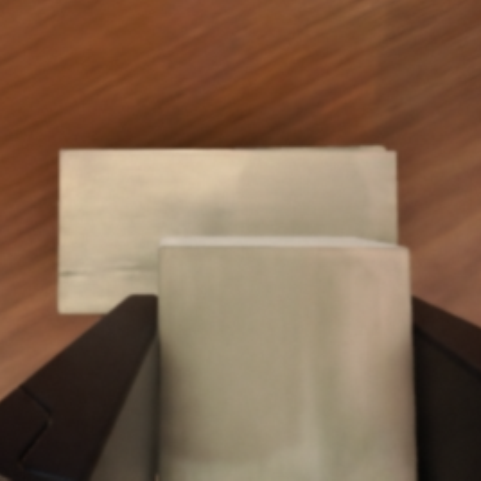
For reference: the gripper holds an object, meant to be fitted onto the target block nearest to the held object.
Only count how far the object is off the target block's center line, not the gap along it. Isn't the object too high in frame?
No

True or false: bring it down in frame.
False

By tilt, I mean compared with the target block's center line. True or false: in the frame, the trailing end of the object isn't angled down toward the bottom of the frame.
True

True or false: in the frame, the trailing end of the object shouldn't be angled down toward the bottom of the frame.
False

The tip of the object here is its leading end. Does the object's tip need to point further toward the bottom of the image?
No

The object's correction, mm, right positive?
-1.9 mm

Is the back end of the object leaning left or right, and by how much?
Left, 2.9°

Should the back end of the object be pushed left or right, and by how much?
Right, 2.9°
